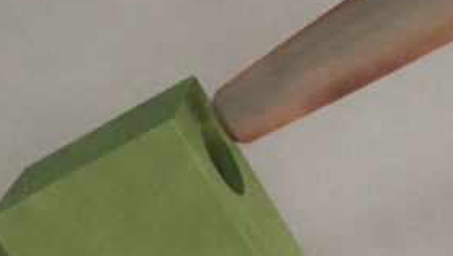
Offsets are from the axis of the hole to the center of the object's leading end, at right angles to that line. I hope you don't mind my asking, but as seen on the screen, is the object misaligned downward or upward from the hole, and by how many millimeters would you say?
Upward, 4.7 mm

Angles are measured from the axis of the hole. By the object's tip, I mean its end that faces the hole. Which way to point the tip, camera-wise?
Away from the camera.

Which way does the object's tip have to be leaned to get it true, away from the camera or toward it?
Away

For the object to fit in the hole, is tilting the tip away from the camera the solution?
Yes

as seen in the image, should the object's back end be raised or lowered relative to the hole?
it should be lowered.
